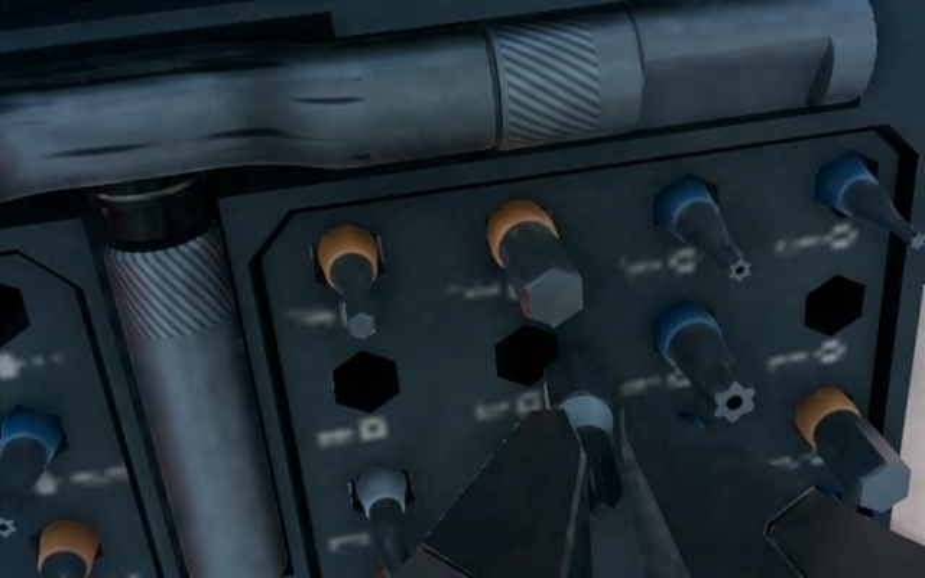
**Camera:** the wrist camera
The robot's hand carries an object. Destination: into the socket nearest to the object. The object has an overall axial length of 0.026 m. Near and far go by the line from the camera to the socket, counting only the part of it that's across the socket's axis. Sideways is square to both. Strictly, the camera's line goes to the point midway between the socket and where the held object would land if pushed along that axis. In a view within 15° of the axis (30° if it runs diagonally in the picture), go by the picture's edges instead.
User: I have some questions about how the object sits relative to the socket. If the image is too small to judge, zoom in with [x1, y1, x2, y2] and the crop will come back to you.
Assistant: [460, 268, 770, 578]
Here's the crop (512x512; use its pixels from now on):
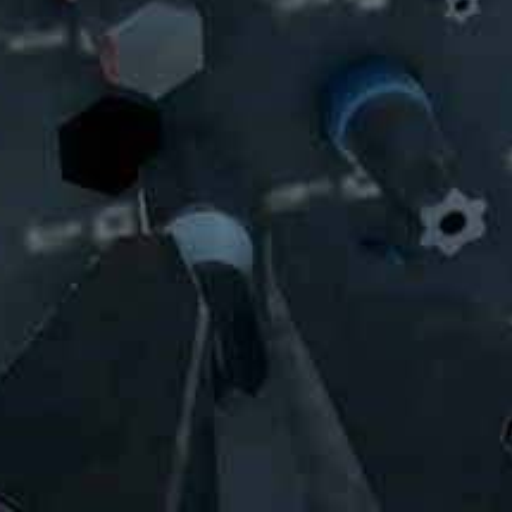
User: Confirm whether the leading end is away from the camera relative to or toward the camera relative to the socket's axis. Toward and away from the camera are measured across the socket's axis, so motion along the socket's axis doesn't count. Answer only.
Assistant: away
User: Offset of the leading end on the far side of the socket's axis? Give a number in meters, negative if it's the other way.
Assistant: +0.003
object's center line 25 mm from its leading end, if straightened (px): (306, 430)
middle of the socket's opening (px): (112, 145)
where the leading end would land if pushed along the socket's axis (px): (176, 162)
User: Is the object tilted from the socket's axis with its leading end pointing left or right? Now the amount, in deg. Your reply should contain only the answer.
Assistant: right, 7 degrees
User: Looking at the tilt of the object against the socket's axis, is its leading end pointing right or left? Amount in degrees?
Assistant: right, 7 degrees
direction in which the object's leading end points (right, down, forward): [0.00, -0.37, 0.93]
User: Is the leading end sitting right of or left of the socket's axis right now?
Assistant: right
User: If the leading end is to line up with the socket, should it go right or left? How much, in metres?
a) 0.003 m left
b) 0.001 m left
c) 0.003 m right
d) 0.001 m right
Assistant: a
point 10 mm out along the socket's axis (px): (148, 228)
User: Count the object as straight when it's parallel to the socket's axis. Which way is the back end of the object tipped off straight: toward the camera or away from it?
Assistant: The back end is tipped toward the camera.
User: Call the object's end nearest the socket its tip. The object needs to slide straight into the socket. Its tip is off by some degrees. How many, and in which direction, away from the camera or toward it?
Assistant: 9 degrees, away from the camera.
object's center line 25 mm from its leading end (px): (232, 396)
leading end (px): (186, 184)
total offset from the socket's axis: 0.005 m
